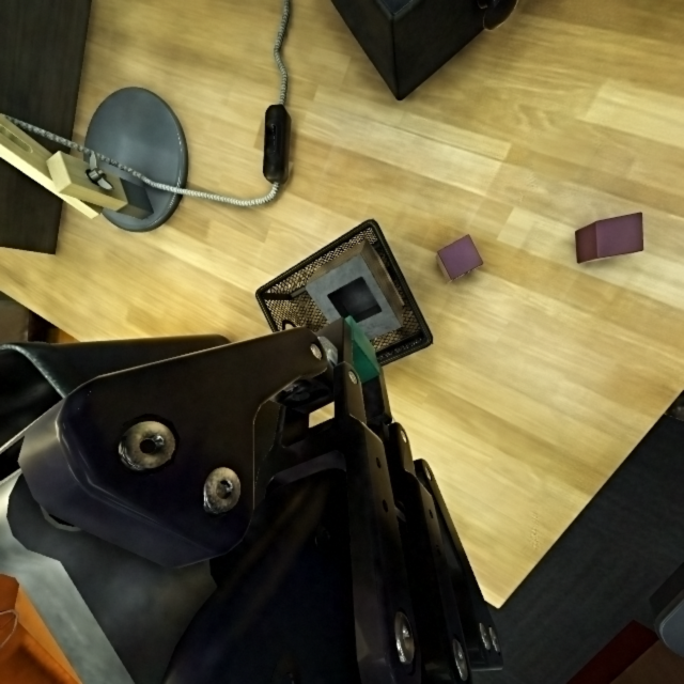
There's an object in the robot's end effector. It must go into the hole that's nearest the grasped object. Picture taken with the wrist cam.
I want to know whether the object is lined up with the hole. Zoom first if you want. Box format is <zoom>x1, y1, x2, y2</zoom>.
<zoom>270, 230, 430, 390</zoom>
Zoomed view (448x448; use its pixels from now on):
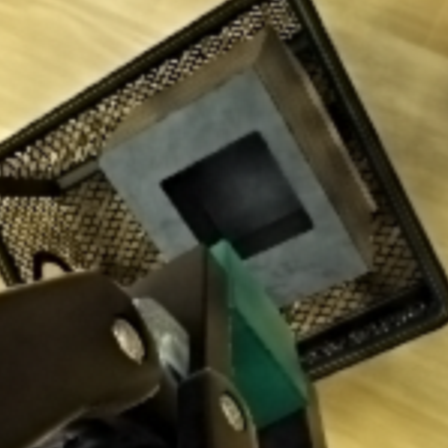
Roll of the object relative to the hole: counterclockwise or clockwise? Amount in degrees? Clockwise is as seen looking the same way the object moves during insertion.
1° counterclockwise
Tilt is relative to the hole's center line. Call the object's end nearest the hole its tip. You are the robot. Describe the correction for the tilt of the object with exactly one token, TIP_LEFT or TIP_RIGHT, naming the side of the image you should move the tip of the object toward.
TIP_RIGHT
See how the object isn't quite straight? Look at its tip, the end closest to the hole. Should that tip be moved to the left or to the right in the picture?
Right
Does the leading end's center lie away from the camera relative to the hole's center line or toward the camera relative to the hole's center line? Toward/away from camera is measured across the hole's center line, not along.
Away
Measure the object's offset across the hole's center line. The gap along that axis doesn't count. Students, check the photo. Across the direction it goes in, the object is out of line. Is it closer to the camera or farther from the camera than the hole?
Farther
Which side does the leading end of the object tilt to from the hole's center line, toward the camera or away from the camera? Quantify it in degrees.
6° away
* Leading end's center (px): [206, 315]
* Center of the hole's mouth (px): [236, 205]
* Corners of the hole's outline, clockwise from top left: [157, 182], [257, 128], [316, 227], [218, 272]
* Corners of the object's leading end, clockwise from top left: [117, 301], [225, 236], [293, 329], [190, 386]
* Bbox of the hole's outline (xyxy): [157, 128, 316, 272]
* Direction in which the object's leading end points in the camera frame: [-0.03, -0.52, 0.85]
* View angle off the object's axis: 32°
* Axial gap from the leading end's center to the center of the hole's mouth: 35.7 mm
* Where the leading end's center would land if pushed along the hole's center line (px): [232, 233]
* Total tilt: 12°
